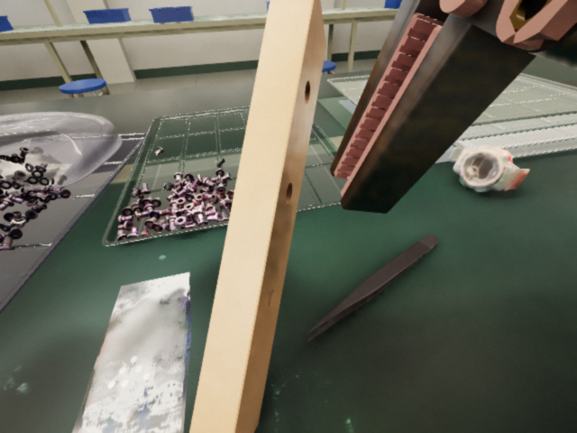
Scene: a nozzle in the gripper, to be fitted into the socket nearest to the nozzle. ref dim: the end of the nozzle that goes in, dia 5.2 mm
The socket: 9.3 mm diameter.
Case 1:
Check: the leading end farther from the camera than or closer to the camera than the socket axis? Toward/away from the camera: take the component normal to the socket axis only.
Farther
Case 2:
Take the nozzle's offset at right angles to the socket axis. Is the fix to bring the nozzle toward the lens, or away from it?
Toward the lens, 4.6 mm.
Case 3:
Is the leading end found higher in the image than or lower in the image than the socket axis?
Higher
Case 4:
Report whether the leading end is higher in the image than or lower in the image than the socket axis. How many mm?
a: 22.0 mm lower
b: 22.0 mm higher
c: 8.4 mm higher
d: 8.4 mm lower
c
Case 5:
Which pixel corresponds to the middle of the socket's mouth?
(289, 193)
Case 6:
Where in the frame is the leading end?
(346, 181)
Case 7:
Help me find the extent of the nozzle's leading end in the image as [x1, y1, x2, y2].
[345, 175, 347, 187]
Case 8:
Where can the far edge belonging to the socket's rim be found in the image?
(291, 193)
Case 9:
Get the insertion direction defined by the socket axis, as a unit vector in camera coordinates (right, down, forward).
[-0.96, -0.17, 0.24]
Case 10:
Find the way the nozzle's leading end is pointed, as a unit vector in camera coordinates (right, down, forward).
[-0.96, -0.17, 0.21]
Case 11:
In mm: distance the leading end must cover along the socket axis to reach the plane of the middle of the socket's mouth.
22.5 mm
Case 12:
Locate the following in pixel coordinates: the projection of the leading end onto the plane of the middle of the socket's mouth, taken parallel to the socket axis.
(294, 174)
